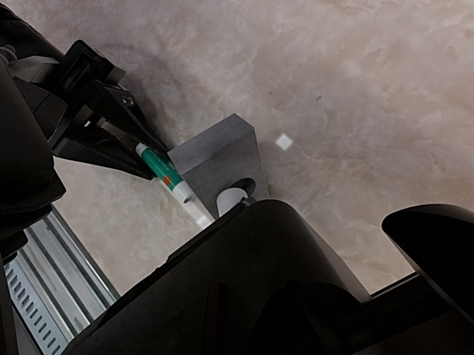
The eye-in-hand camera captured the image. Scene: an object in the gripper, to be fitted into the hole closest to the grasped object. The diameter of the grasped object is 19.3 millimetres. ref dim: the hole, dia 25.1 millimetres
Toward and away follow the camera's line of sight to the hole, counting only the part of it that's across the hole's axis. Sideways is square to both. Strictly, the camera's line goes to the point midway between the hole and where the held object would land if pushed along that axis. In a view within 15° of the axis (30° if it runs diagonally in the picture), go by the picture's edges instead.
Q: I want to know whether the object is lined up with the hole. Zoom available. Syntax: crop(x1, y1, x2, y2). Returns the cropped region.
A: crop(160, 130, 270, 240)
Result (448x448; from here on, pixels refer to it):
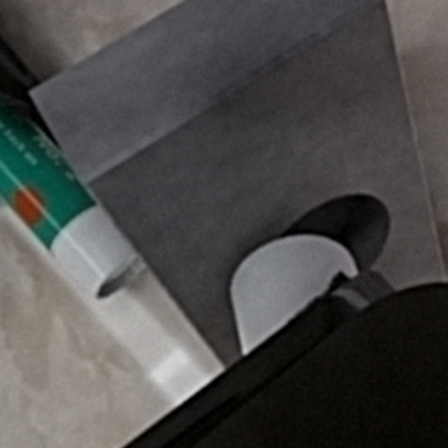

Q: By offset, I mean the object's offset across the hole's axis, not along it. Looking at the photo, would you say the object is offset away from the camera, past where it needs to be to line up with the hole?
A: No

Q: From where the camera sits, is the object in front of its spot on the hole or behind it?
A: in front

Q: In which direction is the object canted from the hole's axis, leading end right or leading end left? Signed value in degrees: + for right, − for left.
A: 15

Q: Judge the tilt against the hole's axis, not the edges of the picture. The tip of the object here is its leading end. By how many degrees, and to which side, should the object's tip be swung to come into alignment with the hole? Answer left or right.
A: 15 degrees, left

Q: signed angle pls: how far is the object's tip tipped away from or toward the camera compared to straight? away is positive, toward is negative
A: +11°
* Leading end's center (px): (294, 282)
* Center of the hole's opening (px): (327, 255)
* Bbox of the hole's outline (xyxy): [260, 193, 390, 312]
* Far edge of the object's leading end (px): (318, 317)
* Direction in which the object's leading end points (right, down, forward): [-0.22, -0.62, 0.75]
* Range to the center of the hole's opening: 12.9 cm
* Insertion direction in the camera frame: [-0.52, -0.59, 0.62]
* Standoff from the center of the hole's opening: 4.6 mm
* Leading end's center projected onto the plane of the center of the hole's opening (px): (279, 263)
